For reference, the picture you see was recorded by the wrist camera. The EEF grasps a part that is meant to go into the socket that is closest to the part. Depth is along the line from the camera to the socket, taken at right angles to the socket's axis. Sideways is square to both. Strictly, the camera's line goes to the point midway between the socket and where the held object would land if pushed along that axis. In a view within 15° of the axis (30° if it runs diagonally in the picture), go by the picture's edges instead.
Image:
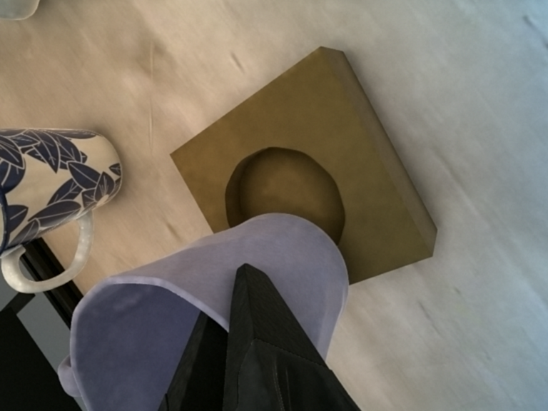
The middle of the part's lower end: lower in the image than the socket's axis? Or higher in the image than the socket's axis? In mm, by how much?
lower, 27 mm
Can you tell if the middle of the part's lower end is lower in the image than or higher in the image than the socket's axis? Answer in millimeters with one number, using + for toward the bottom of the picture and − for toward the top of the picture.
27
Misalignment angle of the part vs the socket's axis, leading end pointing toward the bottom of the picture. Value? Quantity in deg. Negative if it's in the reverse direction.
1
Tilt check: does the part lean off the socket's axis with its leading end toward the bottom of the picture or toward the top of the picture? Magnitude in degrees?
down, 1°
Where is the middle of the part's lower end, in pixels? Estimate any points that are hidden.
[286, 273]
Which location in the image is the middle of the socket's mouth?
[280, 212]
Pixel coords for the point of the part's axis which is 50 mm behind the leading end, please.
[240, 320]
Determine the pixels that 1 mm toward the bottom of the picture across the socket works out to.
1.8
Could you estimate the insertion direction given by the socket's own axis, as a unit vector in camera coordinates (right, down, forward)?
[0.41, -0.27, 0.87]
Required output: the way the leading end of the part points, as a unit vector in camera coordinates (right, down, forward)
[0.43, -0.25, 0.87]
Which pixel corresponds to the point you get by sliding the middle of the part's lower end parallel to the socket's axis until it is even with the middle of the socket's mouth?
[296, 262]
